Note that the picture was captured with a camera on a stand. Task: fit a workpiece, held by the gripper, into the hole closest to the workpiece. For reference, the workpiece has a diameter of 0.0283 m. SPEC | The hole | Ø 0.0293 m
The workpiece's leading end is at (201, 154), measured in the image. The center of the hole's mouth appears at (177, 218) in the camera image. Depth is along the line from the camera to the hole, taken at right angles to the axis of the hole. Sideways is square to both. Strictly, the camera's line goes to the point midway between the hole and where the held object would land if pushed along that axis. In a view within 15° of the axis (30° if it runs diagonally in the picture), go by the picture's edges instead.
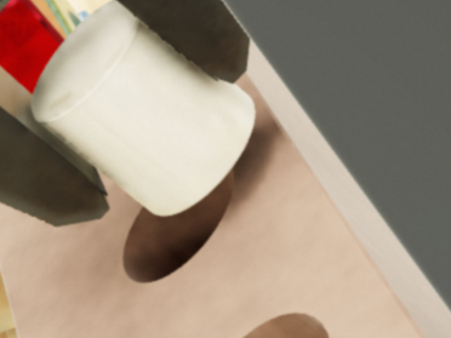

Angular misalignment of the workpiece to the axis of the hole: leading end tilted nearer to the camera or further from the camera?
Nearer

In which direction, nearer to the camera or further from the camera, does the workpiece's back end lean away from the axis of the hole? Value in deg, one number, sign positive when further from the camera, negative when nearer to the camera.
+2

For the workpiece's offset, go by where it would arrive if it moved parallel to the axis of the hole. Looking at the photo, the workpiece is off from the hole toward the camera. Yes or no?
Yes

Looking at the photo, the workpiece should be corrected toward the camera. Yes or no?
No

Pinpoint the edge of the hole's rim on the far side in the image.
(151, 195)

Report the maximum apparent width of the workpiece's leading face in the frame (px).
151

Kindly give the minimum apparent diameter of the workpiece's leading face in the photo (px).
64

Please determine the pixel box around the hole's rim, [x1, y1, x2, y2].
[122, 155, 233, 282]

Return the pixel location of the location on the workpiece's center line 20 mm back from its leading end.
(124, 91)

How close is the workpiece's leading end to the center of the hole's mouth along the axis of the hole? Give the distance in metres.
0.007 m

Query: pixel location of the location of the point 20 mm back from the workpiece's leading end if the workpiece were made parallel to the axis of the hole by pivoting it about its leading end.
(126, 92)

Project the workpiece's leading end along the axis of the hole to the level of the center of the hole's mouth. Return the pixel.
(226, 176)
